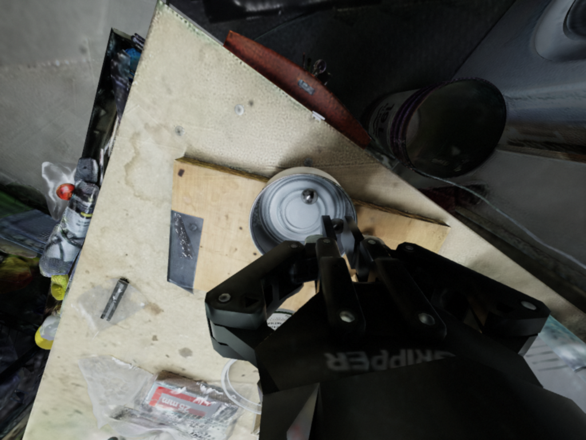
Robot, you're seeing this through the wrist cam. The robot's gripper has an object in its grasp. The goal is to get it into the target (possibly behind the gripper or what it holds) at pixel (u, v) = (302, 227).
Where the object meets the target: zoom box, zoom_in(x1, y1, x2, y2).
zoom_in(190, 80, 500, 390)
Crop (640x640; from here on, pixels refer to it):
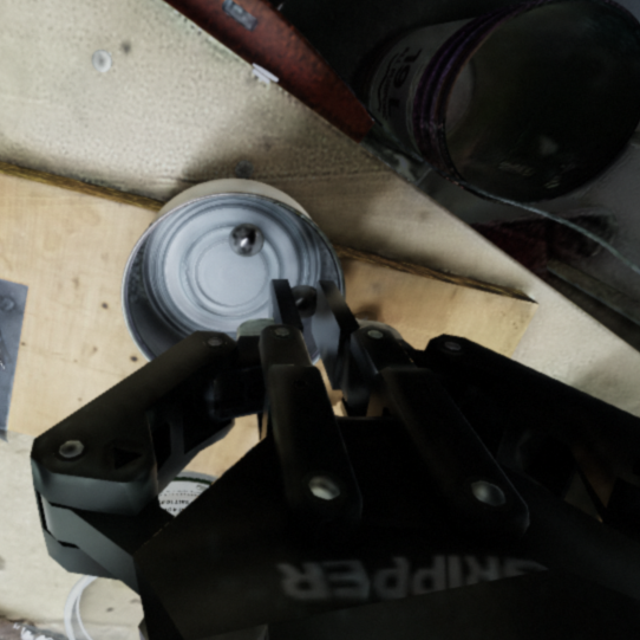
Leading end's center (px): (300, 300)
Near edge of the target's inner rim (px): (210, 197)
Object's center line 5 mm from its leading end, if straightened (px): (302, 306)
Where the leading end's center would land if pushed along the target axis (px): (298, 294)
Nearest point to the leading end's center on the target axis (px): (232, 310)
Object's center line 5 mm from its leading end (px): (302, 308)
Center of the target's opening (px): (232, 303)
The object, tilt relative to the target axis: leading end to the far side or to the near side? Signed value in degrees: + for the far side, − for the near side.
-11
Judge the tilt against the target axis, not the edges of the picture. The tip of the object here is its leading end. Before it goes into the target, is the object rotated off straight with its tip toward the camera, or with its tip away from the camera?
It's rotated with its tip toward the camera.
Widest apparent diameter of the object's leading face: 40 px
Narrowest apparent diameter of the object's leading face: 31 px
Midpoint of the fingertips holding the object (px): (299, 304)
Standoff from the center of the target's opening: 0.006 m
